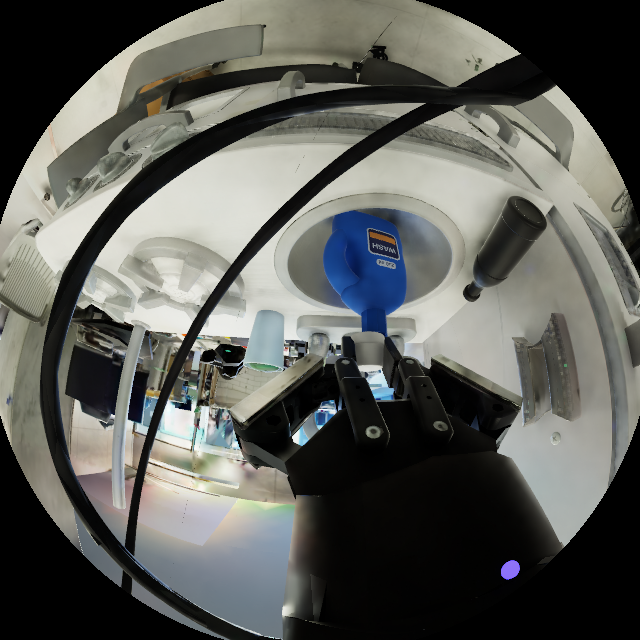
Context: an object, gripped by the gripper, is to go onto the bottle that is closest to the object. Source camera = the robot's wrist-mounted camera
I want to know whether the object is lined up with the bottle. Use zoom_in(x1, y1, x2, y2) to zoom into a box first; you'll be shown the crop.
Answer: zoom_in(300, 300, 400, 400)
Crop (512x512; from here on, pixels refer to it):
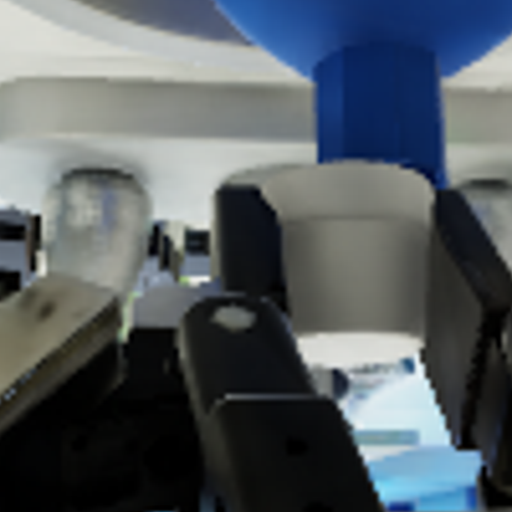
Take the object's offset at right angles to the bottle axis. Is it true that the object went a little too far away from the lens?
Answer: No
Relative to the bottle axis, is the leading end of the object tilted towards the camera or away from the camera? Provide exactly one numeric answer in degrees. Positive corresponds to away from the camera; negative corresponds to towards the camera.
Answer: +2
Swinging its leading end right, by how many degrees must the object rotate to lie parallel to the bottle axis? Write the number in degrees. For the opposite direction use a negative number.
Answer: 0
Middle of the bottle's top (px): (383, 184)
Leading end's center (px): (344, 194)
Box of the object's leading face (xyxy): [256, 159, 432, 224]
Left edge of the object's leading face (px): (256, 198)
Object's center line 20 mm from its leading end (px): (347, 329)
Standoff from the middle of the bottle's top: 0.003 m
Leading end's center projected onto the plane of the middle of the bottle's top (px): (343, 172)
